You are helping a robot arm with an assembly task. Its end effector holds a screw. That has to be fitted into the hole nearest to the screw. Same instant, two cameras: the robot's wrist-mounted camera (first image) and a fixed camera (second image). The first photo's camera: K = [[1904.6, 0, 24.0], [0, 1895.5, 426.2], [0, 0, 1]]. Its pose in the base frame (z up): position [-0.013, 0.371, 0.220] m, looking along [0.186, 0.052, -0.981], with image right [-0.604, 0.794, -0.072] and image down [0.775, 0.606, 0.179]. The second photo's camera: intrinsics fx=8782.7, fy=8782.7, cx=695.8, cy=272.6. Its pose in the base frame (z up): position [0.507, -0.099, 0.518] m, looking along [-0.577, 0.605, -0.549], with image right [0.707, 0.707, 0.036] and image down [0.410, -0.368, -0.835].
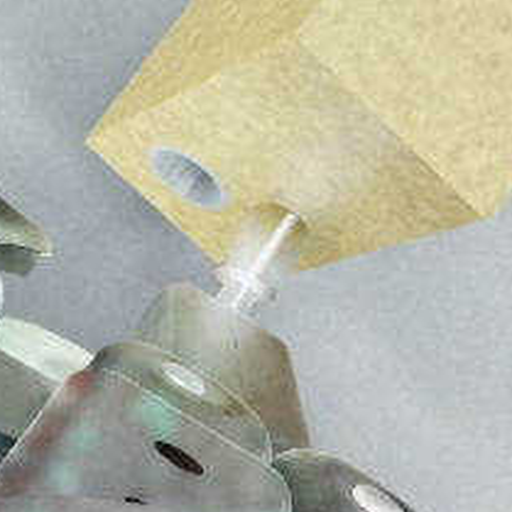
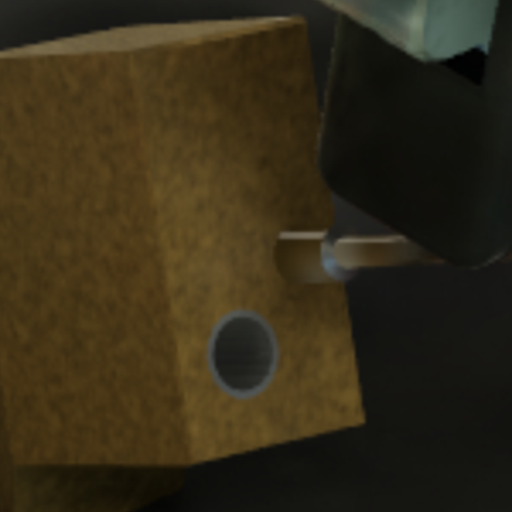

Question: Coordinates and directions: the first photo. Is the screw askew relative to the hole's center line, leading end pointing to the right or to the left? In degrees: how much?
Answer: Left, 4 deg

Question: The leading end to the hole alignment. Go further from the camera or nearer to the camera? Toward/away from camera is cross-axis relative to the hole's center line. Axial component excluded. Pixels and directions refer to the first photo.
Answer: Further

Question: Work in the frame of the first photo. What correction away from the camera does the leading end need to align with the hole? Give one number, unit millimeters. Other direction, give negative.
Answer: 6.1

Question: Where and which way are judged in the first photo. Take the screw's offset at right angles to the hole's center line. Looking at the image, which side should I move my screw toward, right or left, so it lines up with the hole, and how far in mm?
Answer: Left, 9.1 mm

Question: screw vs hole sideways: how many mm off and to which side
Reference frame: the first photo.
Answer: 9.1 mm, right
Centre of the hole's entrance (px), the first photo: (187, 177)
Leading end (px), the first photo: (283, 220)
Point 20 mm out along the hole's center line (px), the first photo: (61, 345)
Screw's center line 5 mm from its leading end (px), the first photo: (255, 265)
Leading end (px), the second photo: (292, 255)
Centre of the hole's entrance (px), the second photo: (242, 353)
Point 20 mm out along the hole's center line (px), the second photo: (371, 352)
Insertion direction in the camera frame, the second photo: [-0.65, 0.01, 0.76]
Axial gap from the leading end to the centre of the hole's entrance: 0.8 mm
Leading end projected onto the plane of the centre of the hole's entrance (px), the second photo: (287, 255)
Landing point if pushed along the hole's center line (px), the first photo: (288, 213)
